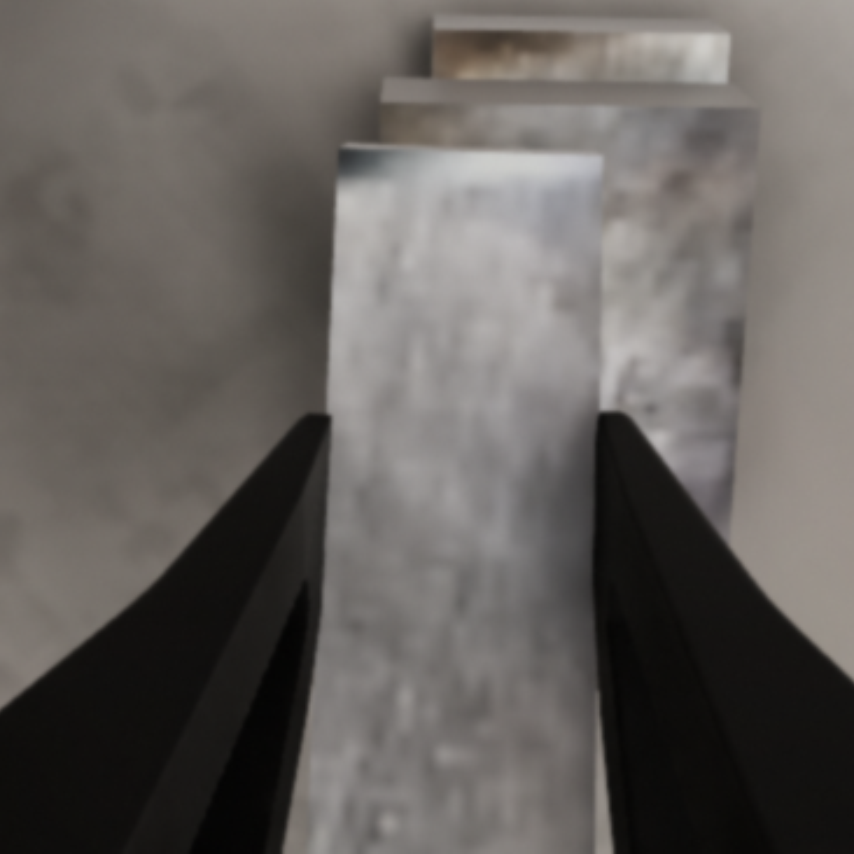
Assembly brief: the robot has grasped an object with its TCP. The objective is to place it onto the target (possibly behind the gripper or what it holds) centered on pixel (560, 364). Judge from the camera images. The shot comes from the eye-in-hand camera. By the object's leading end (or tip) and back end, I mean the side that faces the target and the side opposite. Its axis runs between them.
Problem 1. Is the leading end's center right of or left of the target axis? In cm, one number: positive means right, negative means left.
-1.42

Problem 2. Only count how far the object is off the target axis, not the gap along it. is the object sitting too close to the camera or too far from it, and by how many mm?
too close to the camera, 2.9 mm

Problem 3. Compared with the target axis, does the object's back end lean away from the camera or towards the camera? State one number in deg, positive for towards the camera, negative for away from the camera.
16.2

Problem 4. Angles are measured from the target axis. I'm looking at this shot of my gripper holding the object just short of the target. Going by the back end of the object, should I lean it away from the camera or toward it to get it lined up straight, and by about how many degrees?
Away from the camera, 16.2°

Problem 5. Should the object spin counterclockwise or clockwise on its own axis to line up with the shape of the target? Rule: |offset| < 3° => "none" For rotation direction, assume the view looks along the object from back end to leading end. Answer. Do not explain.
none

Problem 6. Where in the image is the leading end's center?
[461, 486]

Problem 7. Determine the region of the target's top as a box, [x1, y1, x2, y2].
[370, 99, 764, 606]

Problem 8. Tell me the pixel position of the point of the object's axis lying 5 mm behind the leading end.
[460, 505]

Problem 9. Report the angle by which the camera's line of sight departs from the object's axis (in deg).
20.7°

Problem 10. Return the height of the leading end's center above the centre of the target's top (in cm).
2.55 cm

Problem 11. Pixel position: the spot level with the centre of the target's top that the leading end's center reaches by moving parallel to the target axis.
[454, 360]
